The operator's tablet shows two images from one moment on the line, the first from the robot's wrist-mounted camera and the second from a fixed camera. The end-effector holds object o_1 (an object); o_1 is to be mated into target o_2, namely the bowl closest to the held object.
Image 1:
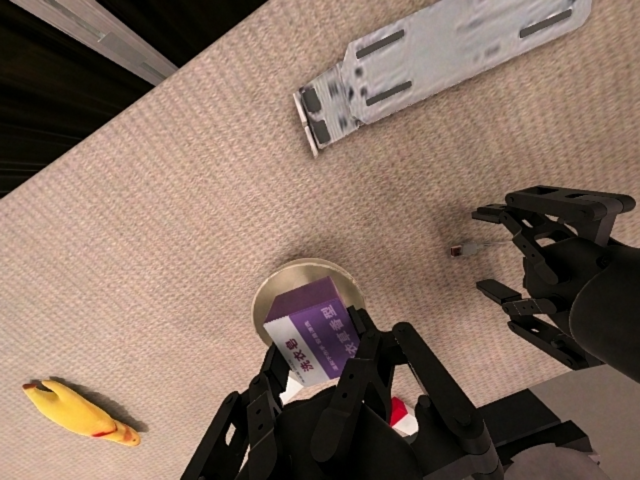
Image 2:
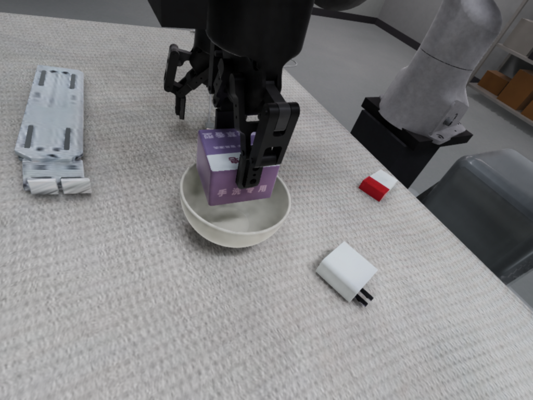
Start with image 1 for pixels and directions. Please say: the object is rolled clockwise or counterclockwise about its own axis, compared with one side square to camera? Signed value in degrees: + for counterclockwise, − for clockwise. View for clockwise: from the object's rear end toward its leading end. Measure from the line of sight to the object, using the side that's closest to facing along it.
+29
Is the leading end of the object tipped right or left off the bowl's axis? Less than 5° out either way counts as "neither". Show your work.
Leading end at (317, 313)
30 mm back along its center line: (316, 335)
If it were straight, that would be at (317, 335)
The difference has a component of 1.2 px left
At about 1.16 px/mm, that's 1.2 / 1.16 = 1.0 mm
Its rear end leans asin(1.0 / 30) = 2° that way, so its leading end points right
Answer: neither
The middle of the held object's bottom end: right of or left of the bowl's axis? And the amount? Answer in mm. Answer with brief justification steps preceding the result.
Leading end at (317, 313), bowl at (309, 317)
Gap along the axis ≈ 1.6 mm
Pushed straight in, it lands at (317, 312)
Its miss has a component of 7.5 px right
Scale that way ≈ 0.98 px/mm
Offset = 7.5 / 0.98 = 7.7 mm
Answer: Right, 7.7 mm
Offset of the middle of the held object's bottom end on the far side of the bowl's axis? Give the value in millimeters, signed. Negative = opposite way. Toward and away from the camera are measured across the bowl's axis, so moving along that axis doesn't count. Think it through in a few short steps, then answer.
Image 1: leading end at (317, 313), bowl at (309, 317)
Image 2: leading end at (233, 182), bowl at (237, 189)
Let g be the gap along the axis, d the offset away from image 1's camera, and s the offset to the right in image 1
s ≈ 7.7 mm
In image 1 it looks -4.4 mm out along the axis: 0.61 g + 0.79 d - 0.02 s = -4.4
In image 2 it looks -6.9 mm across the axis (right is positive): 1.0 d - 0.05 s = -6.9
Solving: g = 1.5 mm, d = -6.5 mm
Answer: -6.5
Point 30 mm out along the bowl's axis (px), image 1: (308, 340)
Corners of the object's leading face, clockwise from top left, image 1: (274, 296), (328, 272), (358, 329), (307, 349)
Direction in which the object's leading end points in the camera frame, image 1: [0.02, -0.27, 0.96]
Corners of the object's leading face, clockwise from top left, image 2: (193, 167), (253, 162), (272, 198), (209, 207)
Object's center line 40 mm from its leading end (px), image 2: (240, 154)
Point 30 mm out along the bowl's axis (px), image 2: (243, 168)
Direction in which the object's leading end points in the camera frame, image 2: [-0.25, 0.67, 0.70]
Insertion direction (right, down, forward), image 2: [-0.25, 0.70, 0.67]
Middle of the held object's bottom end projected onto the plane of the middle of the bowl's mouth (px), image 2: (232, 183)
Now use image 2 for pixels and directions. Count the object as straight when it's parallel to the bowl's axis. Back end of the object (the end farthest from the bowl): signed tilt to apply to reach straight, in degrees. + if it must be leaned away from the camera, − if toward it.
2°
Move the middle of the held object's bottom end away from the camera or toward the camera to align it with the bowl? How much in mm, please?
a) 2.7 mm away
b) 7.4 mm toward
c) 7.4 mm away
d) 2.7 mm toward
b
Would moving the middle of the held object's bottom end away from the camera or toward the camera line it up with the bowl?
Toward
